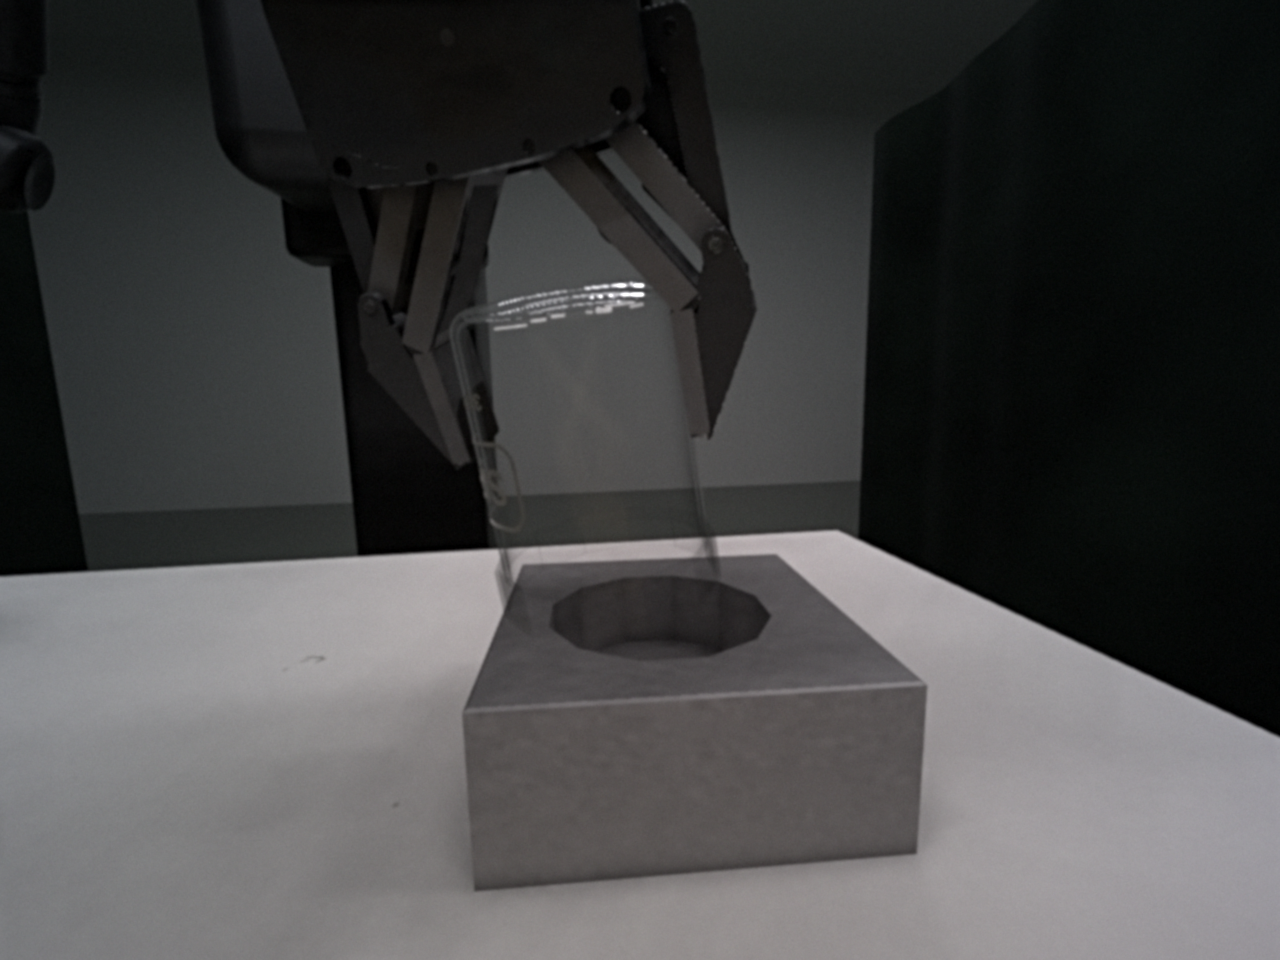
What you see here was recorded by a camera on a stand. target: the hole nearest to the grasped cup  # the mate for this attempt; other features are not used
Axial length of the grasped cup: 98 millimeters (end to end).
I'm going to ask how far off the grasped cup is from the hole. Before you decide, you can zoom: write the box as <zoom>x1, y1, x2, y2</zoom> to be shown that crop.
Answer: <zoom>430, 160, 930, 660</zoom>
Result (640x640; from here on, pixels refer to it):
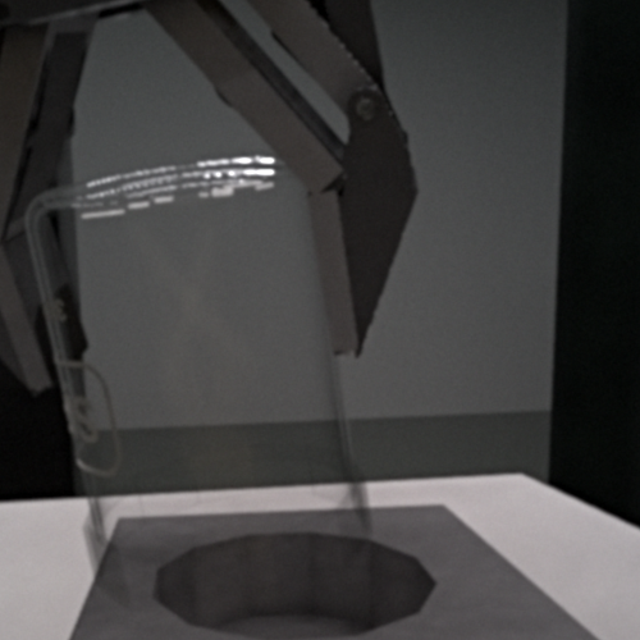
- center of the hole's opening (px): (292, 576)
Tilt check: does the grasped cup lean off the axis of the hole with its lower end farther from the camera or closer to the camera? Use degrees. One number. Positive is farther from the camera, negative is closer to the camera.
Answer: 6
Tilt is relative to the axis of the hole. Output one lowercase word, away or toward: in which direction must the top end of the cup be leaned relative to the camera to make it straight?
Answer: away
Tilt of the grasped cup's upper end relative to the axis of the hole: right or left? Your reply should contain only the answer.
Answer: left
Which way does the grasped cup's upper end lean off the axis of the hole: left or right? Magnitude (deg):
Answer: 8° left
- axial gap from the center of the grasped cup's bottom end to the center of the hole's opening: 8 mm
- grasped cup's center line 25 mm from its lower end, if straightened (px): (231, 456)
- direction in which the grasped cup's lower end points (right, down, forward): [0.15, 0.96, 0.25]
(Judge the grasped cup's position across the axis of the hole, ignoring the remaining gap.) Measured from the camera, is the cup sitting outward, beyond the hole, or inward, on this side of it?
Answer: Outward
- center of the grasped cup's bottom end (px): (233, 544)
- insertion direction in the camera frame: [0.02, 0.99, 0.15]
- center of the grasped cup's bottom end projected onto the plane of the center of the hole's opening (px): (234, 573)
